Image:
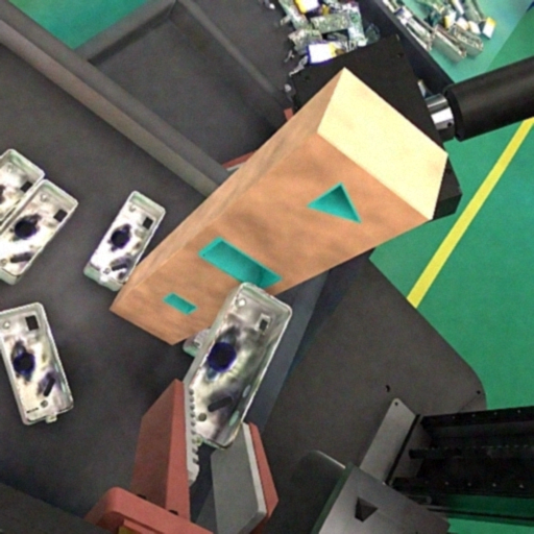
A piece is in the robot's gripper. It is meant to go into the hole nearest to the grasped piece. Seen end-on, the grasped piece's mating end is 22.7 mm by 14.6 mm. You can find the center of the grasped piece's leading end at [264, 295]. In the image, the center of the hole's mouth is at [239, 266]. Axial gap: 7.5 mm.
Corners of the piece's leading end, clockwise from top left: [236, 285], [248, 278], [293, 305], [278, 310]
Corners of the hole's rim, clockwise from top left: [202, 255], [221, 240], [277, 277], [254, 289]
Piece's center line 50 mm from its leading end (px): [204, 416]
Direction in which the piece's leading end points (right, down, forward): [0.42, -0.83, 0.36]

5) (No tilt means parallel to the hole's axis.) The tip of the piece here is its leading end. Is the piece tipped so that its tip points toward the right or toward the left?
Its tip points toward the right.

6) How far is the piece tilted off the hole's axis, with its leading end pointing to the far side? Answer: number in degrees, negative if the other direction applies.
-8

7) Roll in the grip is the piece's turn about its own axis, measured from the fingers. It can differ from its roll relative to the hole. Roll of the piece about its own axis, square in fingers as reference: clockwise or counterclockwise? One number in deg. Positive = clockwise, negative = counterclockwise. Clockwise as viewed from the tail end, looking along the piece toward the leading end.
-9

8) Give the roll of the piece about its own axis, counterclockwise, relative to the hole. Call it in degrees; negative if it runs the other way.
6
